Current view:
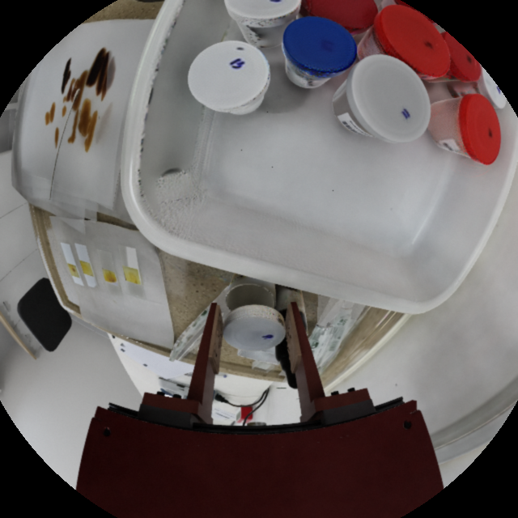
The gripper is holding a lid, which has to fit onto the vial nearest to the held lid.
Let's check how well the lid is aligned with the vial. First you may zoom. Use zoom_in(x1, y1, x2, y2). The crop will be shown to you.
zoom_in(180, 250, 290, 360)
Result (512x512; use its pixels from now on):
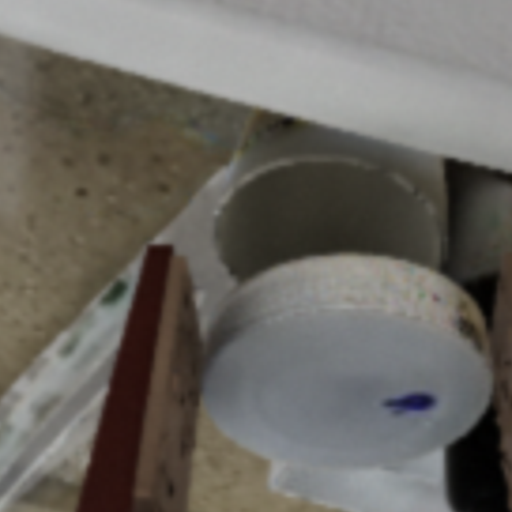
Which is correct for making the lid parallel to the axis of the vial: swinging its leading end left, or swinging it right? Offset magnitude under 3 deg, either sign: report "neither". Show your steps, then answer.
Leading end at (345, 348)
10 mm back along its center line: (347, 402)
If it were straight, that would be at (341, 400)
The difference has a component of 6.6 px right
At about 6.95 px/mm, that's 6.6 / 6.95 = 0.9 mm
Its tail end leans asin(0.9 / 10) = 5° that way, so its leading end points left
Final answer: Right
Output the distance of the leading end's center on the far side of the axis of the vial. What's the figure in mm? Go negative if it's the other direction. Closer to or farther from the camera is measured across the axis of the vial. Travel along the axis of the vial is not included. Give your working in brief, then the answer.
Leading end at (345, 348), vial at (329, 247)
Gap along the axis ≈ 19.5 mm
Pushed straight on, it lands at (354, 258)
Its miss has a component of 7.9 px to the far side
Scale that way ≈ 4.25 px/mm
Offset = 7.9 / 4.25 = 1.9 mm
Final answer: 1.9
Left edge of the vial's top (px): (212, 234)
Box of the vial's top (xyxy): [212, 156, 447, 324]
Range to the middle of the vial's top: 15.7 cm
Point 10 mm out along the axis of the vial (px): (324, 291)
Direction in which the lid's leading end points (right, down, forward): [-0.04, -0.56, 0.83]
